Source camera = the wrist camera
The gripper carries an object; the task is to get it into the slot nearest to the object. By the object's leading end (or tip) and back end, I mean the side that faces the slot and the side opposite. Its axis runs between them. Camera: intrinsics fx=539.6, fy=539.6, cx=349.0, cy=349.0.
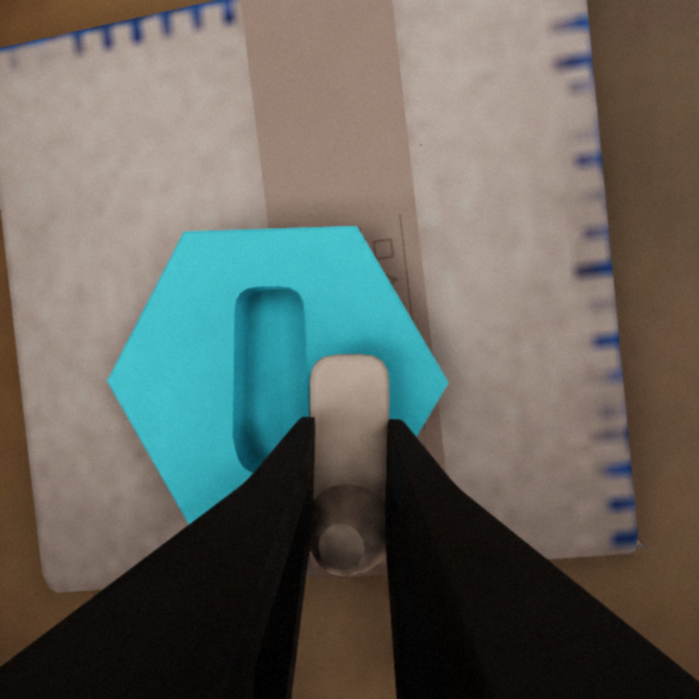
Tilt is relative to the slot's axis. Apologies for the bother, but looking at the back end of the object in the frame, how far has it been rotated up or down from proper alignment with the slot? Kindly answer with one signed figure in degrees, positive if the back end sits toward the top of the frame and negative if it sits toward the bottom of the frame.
+3°

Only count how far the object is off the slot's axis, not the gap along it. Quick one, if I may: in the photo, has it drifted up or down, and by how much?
Down, 16 mm

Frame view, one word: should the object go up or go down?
up

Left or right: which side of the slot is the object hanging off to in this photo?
right

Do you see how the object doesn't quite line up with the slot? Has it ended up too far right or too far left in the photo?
It's ended up too far right.

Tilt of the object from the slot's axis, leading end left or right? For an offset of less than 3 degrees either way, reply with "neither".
neither

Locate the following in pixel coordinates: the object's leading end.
[352, 456]

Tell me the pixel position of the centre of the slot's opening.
[270, 382]

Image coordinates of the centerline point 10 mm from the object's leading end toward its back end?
[346, 465]

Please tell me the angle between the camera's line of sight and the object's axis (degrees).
13

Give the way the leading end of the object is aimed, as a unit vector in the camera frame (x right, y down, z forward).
[0.12, 0.00, 0.99]

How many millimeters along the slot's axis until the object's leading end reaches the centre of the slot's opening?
9 mm

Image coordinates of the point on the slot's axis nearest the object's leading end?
[259, 386]

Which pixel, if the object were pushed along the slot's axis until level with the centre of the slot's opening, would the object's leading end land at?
[357, 447]

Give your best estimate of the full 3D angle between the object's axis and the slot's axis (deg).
3

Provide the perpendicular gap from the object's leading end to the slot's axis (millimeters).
27
